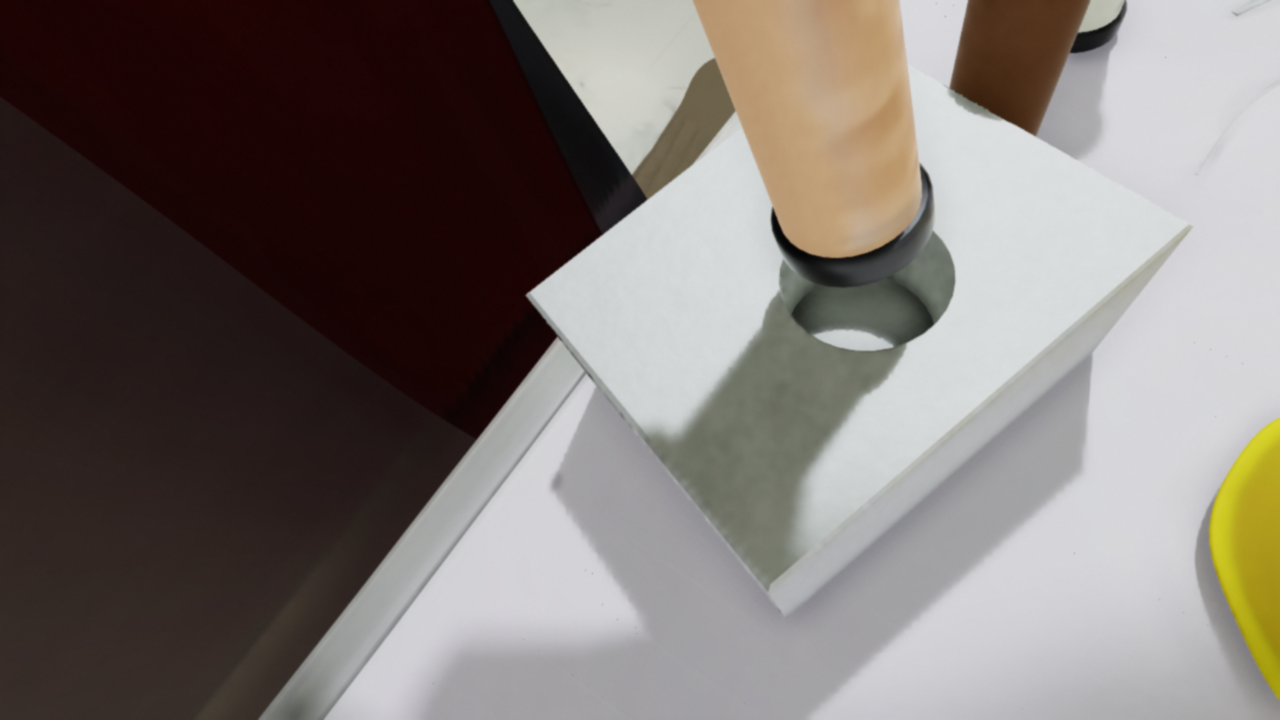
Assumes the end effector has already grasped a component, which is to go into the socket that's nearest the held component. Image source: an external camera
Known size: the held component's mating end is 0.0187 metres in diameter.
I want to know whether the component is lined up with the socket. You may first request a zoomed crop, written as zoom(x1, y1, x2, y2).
zoom(590, 0, 1080, 490)
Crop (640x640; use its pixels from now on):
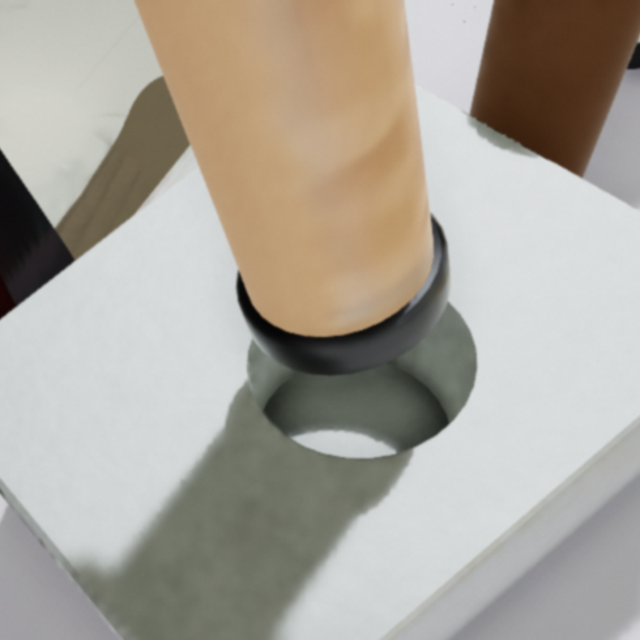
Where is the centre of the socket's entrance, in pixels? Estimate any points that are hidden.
(357, 359)
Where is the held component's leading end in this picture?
(344, 296)
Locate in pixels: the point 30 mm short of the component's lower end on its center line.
(283, 18)
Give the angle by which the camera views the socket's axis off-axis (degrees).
32.2°
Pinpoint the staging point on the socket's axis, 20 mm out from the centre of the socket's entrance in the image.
(368, 234)
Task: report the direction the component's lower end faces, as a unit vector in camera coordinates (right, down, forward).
[0.39, 0.46, 0.80]
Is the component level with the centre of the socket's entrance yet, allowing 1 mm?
no
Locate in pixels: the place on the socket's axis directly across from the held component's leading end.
(363, 294)
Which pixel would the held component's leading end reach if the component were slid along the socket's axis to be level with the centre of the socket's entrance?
(340, 361)
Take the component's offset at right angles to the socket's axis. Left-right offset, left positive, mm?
2 mm
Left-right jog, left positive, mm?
-2 mm
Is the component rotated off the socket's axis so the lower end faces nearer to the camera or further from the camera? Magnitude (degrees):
nearer, 2.1°
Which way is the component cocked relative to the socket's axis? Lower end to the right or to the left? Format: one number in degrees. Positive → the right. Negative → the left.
9.4
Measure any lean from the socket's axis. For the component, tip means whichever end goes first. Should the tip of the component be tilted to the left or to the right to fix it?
The tip should be tilted to the left.
